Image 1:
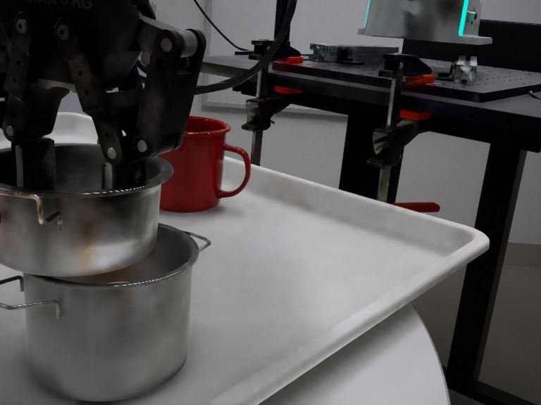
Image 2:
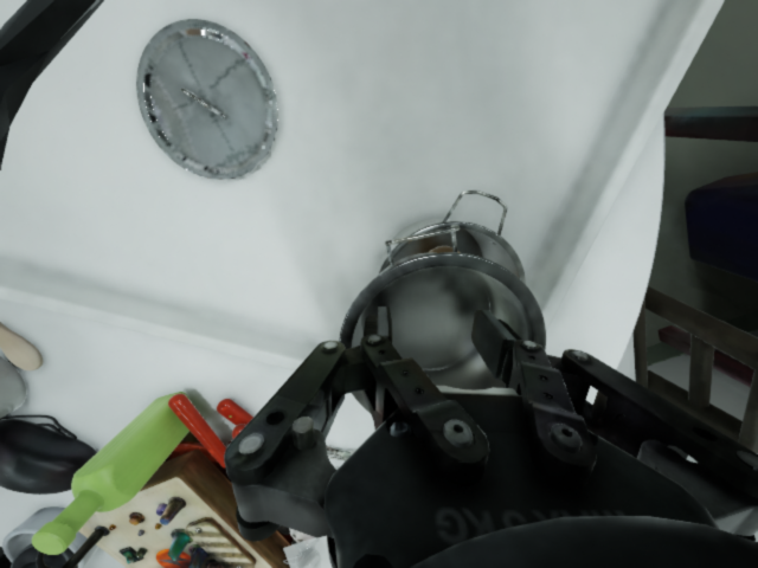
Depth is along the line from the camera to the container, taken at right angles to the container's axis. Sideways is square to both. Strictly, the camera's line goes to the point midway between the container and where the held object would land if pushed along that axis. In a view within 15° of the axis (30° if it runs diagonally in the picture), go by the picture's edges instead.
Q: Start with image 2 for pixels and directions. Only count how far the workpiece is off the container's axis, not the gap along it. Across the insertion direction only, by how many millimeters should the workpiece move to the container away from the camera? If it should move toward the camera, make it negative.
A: -4 mm
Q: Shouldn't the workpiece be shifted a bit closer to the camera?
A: Yes
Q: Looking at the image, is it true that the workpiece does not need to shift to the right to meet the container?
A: No
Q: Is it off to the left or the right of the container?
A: left
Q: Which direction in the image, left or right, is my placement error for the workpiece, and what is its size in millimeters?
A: Left, 18 mm
